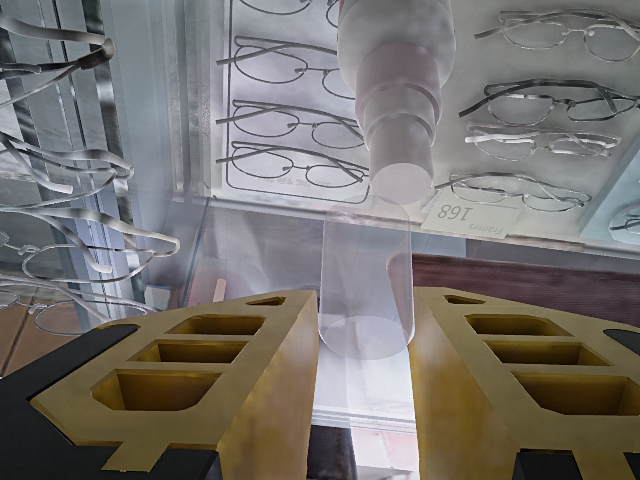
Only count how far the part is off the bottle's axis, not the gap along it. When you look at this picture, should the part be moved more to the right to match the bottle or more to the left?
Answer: right
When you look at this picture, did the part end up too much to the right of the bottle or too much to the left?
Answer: left
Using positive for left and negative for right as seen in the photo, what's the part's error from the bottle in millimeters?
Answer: +7 mm
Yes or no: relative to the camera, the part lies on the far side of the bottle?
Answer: Yes
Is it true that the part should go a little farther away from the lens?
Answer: No
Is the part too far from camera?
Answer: Yes
